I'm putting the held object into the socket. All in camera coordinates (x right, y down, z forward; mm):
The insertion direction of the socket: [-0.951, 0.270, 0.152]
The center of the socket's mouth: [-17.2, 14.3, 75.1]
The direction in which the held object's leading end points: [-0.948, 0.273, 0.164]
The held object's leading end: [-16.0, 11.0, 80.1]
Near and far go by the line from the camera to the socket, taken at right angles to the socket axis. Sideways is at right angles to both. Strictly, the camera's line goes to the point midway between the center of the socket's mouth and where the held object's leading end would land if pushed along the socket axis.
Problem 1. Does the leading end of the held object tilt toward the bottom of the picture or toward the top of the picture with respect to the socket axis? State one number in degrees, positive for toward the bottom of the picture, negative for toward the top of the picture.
0

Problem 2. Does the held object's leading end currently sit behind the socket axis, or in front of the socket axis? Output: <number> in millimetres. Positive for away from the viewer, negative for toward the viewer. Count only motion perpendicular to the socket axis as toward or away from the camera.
5.0

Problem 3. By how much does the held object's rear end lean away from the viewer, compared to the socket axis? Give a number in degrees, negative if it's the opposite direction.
-1

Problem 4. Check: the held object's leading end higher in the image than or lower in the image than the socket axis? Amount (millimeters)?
higher, 3.5 mm
